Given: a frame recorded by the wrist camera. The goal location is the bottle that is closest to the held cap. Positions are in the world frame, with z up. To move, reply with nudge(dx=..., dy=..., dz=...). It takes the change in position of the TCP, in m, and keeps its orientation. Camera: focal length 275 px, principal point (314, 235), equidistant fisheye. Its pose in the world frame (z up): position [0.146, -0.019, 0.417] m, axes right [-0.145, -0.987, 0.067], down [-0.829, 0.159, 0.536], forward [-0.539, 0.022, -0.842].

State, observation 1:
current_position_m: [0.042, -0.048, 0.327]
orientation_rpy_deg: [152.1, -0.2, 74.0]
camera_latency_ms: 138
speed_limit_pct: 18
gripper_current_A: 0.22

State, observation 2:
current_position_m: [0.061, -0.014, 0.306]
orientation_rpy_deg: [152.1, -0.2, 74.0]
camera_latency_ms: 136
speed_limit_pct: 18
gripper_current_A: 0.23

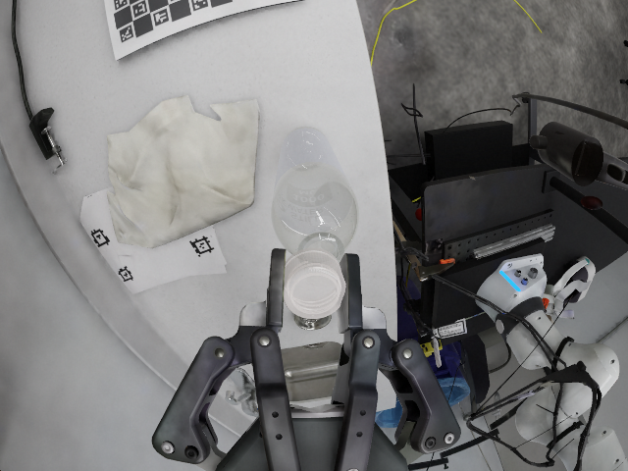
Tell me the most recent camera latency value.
136 ms
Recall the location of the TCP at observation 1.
[0.042, -0.048, 0.327]
